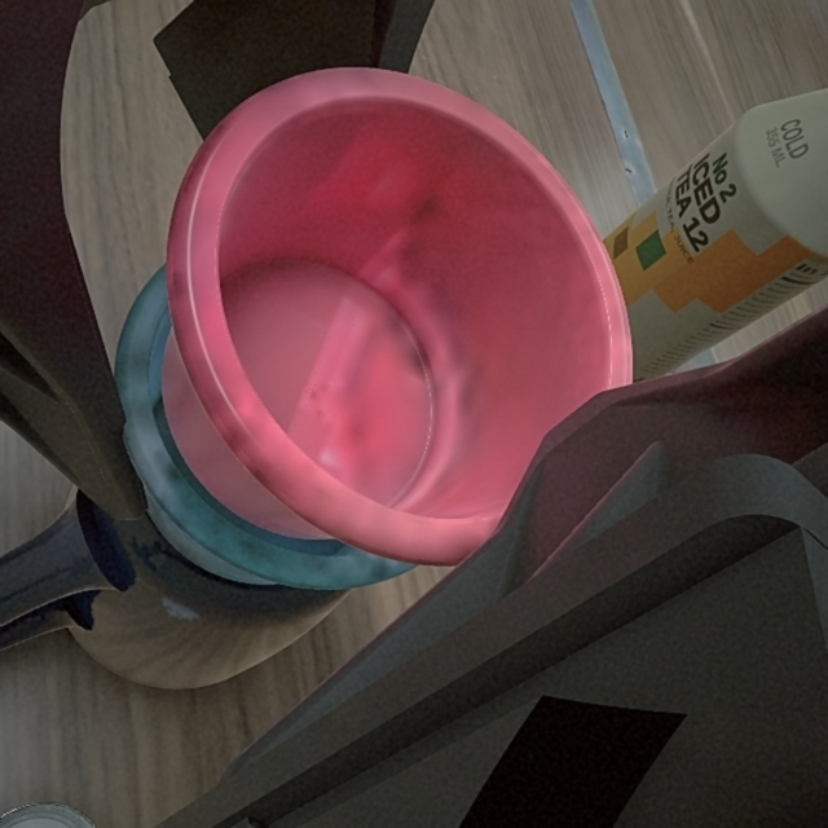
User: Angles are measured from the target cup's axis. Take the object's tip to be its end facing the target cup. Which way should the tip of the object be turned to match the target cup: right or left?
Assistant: Right

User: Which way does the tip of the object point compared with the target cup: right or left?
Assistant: Left

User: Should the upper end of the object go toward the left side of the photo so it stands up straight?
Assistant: Yes

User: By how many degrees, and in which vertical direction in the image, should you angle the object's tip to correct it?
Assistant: 6° down

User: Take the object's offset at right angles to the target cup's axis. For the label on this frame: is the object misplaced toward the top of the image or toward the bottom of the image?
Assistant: Bottom

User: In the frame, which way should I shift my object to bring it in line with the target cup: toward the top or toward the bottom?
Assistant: top

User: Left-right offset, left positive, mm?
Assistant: 5.0 mm

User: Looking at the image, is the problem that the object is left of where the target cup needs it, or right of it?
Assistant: It's left of it.
